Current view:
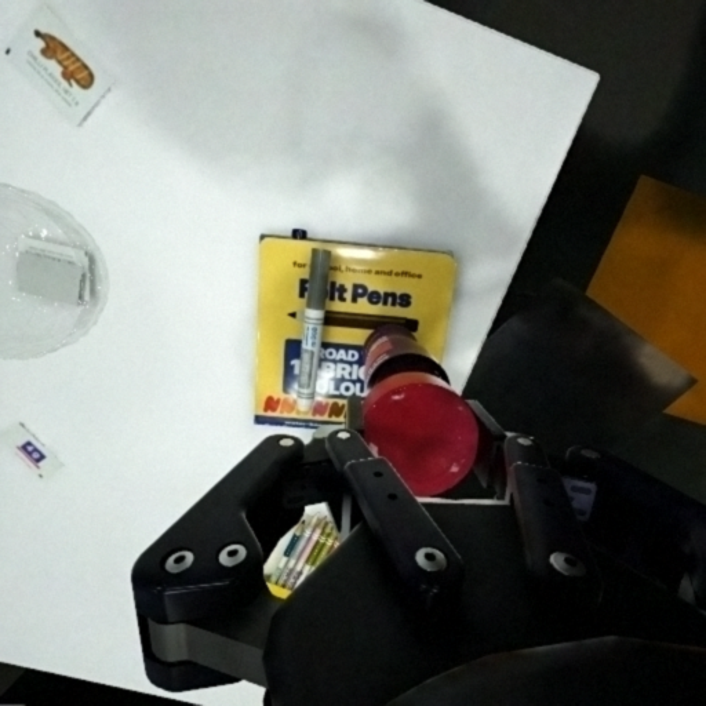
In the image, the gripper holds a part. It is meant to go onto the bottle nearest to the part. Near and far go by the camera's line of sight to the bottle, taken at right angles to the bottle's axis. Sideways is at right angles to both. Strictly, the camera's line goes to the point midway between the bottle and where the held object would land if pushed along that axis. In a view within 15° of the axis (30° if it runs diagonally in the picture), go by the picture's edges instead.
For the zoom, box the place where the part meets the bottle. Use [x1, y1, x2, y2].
[310, 310, 500, 500]
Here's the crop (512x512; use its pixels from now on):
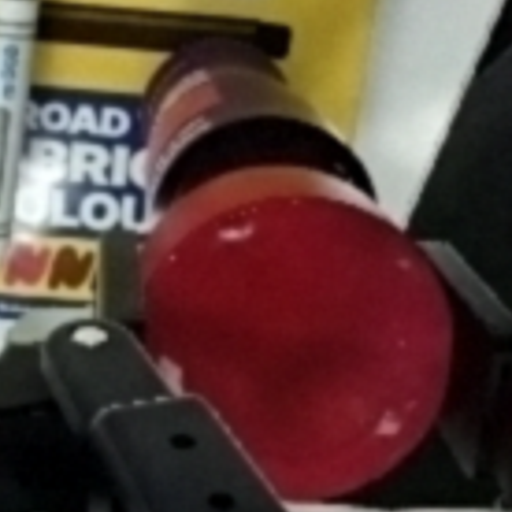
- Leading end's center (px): (271, 306)
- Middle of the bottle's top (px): (273, 247)
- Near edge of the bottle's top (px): (237, 155)
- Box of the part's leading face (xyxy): [126, 164, 416, 441]
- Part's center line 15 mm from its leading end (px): (287, 342)
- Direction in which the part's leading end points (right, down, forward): [0.00, -0.17, 0.99]
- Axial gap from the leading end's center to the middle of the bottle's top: 32.8 mm
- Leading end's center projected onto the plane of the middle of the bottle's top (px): (244, 233)

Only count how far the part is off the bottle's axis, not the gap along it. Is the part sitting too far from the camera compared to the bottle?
No

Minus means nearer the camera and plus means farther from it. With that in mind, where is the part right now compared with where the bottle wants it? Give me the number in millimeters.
-5.1 mm

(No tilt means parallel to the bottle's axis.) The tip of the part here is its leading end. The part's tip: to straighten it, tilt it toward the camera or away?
Toward, by 5°.

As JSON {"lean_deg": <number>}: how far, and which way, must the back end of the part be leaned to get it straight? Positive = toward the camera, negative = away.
{"lean_deg": -5}

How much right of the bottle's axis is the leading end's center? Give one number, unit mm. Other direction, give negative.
-4.3
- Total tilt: 5°
